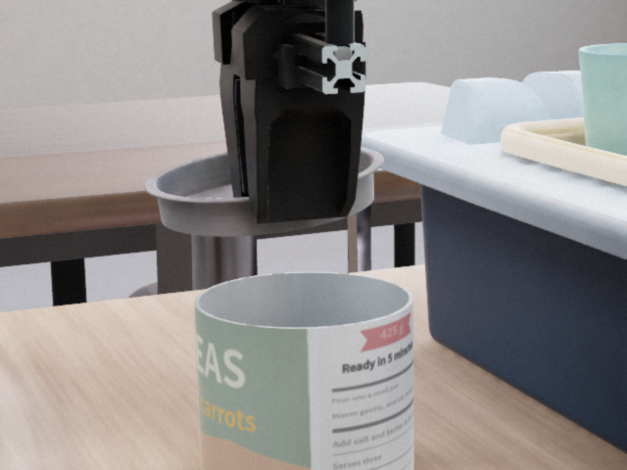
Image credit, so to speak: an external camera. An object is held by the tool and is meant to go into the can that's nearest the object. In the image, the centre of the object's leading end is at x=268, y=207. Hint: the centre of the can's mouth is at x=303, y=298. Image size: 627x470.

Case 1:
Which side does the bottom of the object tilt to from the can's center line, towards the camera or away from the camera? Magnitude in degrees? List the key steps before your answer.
Bottom at x=268, y=207
10 mm back along its center line: x=264, y=172
If it were straight, that would be at x=267, y=171
The difference has a component of 0.2 px towards the camera
At about 0.63 px/mm, that's 0.2 / 0.63 = 0.3 mm
Its rear end leans asin(0.3 / 10) = 2° that way, so its bottom points away from the camera
Answer: Away, 2°
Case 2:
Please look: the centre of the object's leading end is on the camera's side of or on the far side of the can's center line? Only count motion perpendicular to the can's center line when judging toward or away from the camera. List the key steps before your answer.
Bottom at x=268, y=207, can at x=303, y=298
Gap along the axis ≈ 28.8 mm
Pushed straight in, it lands at x=271, y=307
Its miss has a component of 8.6 px towards the camera
Scale that way ≈ 0.92 px/mm
Offset = 8.6 / 0.92 = 9.3 mm
Answer: Camera's side
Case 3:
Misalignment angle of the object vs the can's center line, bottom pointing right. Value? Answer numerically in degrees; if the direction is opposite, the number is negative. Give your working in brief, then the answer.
Bottom at x=268, y=207
10 mm back along its center line: x=264, y=172
If it were straight, that would be at x=267, y=171
The difference has a component of 3.1 px left
At about 3.64 px/mm, that's 3.1 / 3.64 = 0.9 mm
Its rear end leans asin(0.9 / 10) = 5° that way, so its bottom points right
Answer: 5
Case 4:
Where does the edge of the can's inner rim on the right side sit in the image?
x=409, y=295
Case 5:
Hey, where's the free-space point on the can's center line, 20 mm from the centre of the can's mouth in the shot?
x=302, y=230
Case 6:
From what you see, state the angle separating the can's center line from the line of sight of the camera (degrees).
75°
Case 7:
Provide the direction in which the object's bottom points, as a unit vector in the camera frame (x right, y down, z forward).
[0.10, 0.96, 0.25]
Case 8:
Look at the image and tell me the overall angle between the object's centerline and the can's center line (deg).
5°
